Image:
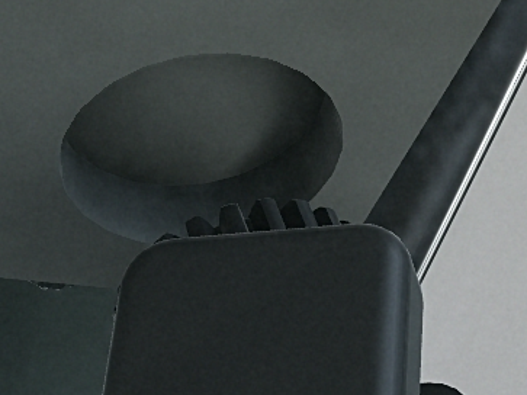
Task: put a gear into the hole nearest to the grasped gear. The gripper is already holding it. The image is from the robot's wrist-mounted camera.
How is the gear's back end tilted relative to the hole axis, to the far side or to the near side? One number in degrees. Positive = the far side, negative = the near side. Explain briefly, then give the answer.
If it were straight, the gear would be seen about 54° from end-on
It's seen about 52° from end-on
Its back end leans 54 - 52 = 2° to the near side, so its leading end points to the far side
So: -2

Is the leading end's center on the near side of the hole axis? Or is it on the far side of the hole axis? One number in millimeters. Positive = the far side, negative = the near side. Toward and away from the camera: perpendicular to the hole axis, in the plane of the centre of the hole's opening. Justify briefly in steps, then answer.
Leading end at [239, 285], hole at [203, 156]
Gap along the axis ≈ 8.7 mm
Pushed straight in, it lands at [225, 206]
Its miss has a component of 53.3 px to the far side
Scale that way ≈ 7.62 px/mm
Offset = 53.3 / 7.62 = 7.0 mm
So: +7.0

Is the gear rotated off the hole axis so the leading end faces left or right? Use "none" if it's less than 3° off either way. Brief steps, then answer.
Leading end at [239, 285]
10 mm back along its center line: [273, 378]
If it were straight, that would be at [258, 384]
The difference has a component of 16.3 px right
At about 12.5 px/mm, that's 16.3 / 12.5 = 1.3 mm
Its back end leans asin(1.3 / 10) = 7° that way, so its leading end points left
So: left

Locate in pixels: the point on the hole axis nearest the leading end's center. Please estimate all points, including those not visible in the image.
[217, 237]

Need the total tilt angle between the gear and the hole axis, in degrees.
8°
